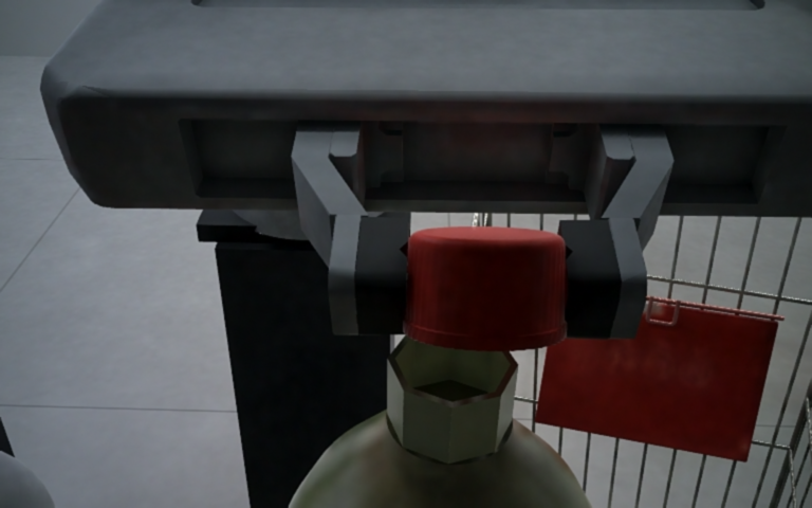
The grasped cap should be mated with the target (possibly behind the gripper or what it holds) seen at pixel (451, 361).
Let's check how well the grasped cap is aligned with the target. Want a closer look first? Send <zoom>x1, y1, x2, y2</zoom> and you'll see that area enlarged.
<zoom>330, 170, 640, 480</zoom>
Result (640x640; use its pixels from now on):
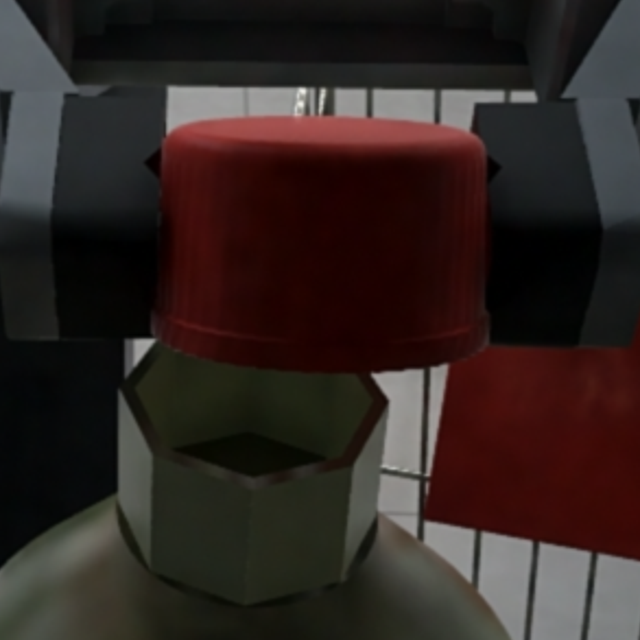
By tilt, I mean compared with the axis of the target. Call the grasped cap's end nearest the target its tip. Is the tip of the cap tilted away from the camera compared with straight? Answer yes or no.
no
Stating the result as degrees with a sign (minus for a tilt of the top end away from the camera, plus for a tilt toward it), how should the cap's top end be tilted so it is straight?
+26°
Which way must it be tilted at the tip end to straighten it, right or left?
left
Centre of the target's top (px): (252, 393)
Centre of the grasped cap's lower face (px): (318, 333)
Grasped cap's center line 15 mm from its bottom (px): (322, 172)
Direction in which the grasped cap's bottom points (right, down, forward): [-0.01, 0.99, 0.13]
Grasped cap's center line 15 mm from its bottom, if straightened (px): (329, 198)
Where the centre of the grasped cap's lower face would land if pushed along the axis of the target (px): (313, 393)
